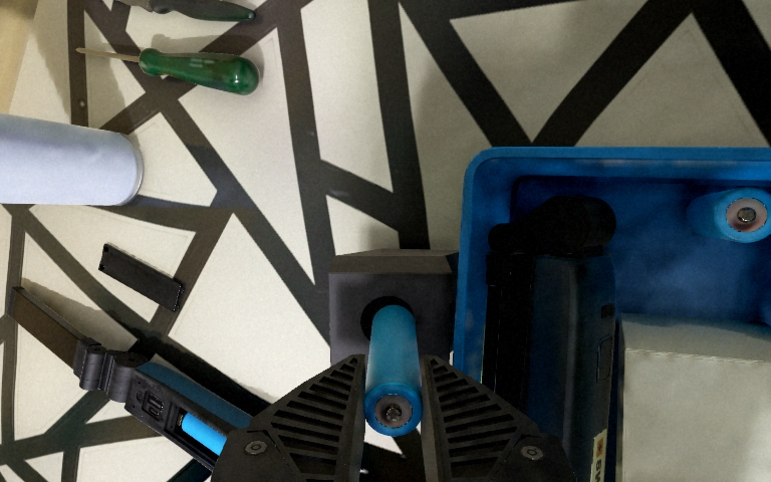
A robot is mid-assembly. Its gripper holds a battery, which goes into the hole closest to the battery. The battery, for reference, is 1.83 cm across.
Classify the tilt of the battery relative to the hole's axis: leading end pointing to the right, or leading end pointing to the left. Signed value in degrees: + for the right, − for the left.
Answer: 1
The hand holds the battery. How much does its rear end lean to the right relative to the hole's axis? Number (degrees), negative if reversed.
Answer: -1
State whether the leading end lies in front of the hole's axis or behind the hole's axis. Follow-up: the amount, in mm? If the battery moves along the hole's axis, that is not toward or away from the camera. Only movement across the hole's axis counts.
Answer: 0.6 mm behind
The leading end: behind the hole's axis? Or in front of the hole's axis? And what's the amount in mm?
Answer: 0.6 mm behind
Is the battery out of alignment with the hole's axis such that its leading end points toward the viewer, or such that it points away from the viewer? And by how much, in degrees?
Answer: 0 degrees
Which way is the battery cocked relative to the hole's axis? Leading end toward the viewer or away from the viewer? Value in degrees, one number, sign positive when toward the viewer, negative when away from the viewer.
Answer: 0
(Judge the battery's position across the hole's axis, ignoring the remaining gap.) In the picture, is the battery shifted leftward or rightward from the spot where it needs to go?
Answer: It's shifted rightward.
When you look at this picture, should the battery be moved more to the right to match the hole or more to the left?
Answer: left
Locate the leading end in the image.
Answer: x=393, y=324
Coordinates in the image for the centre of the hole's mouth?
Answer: x=387, y=322
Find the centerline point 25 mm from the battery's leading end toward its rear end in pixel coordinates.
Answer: x=393, y=350
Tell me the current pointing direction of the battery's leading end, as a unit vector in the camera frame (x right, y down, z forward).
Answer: [0.02, -0.24, 0.97]
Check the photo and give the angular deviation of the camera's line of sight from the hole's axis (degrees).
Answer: 22
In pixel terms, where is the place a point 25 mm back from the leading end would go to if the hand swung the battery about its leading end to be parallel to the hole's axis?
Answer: x=394, y=349
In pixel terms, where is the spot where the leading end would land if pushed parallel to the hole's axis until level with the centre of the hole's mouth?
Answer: x=393, y=323
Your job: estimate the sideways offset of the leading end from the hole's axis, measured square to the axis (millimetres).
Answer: 2.5
